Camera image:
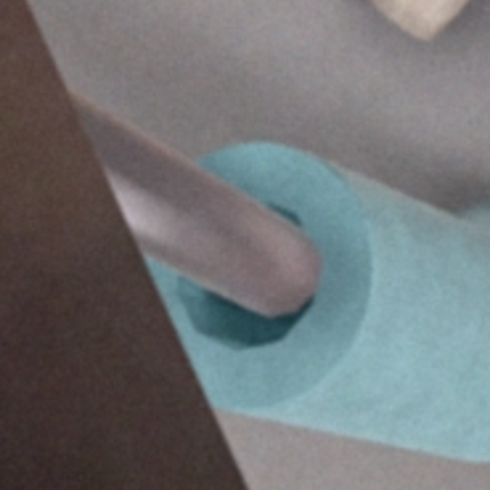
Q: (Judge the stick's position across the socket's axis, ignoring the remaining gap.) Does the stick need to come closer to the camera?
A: No.
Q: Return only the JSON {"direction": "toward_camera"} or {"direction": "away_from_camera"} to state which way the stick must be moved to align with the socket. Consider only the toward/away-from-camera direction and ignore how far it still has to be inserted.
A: {"direction": "away_from_camera"}
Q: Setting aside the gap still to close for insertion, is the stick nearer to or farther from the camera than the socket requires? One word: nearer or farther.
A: nearer
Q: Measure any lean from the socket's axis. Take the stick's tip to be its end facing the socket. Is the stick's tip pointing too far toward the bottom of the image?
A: Yes
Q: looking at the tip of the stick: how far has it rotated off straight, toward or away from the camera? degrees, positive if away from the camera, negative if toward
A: +2°
